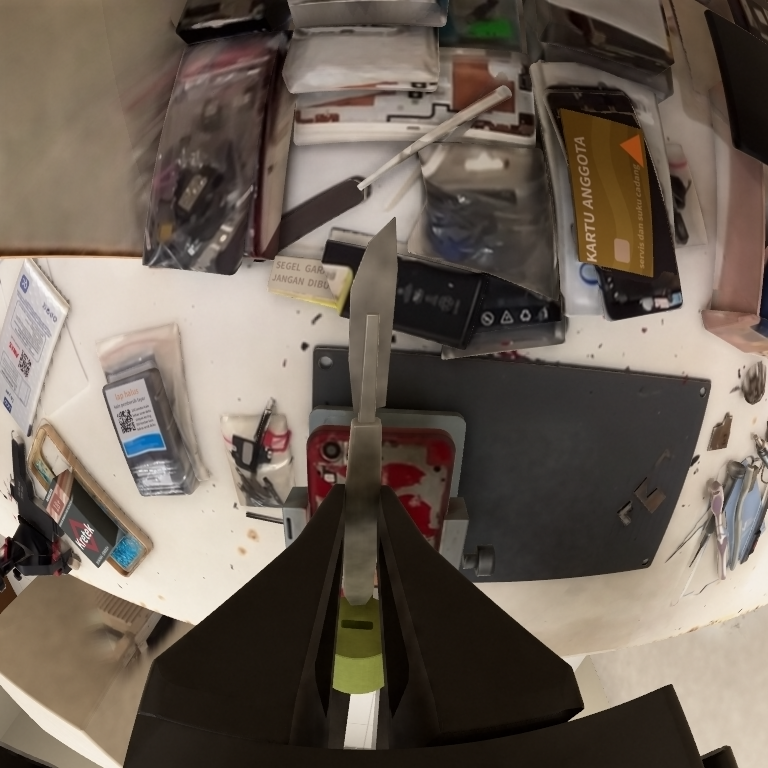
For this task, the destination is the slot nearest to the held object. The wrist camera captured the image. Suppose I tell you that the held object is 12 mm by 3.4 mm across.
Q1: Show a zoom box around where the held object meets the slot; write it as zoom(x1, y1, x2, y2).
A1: zoom(290, 500, 450, 660)
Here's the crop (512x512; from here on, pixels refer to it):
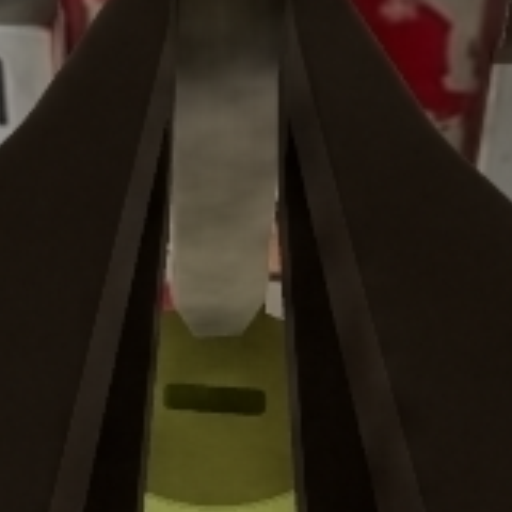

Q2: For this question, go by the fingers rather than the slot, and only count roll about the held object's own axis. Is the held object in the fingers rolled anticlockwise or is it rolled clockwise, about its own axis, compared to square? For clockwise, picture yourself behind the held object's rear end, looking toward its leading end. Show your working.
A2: Across its leading end, its midline runs from (190, 329) to (245, 325)
Square in the fingers, that would run from (190, 326) to (245, 328)
So it's rolled about 7° anticlockwise
=> Anticlockwise

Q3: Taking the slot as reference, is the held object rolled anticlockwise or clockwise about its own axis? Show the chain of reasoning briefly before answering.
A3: Across its leading end, its midline runs from (190, 329) to (245, 325)
Matched to the slot, that would run from (190, 325) to (245, 330)
So it's rolled about 11° anticlockwise
=> Anticlockwise

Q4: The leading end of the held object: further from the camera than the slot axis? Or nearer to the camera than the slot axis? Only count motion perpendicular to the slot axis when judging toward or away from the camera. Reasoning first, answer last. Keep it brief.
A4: Leading end at (217, 327), slot at (214, 399)
Gap along the axis ≈ 4.1 mm
Pushed straight in, it lands at (217, 347)
Its miss has a component of 52.1 px further from the camera
Scale that way ≈ 5.47 px/mm
Offset = 52.1 / 5.47 = 9.5 mm
=> Further

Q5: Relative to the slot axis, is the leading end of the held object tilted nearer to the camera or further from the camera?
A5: Further

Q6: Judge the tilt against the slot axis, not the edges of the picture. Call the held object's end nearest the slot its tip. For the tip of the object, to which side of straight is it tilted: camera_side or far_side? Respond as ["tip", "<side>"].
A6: ["tip", "far_side"]

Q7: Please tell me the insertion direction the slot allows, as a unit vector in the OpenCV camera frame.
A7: [-0.05, 0.97, 0.25]

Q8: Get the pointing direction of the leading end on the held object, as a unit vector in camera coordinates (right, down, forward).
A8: [-0.07, 0.84, 0.54]

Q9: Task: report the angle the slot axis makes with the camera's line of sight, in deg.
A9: 39°

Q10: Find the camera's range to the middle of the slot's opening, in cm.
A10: 16.8 cm

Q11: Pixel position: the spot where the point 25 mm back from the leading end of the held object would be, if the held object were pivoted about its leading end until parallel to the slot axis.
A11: (221, 192)
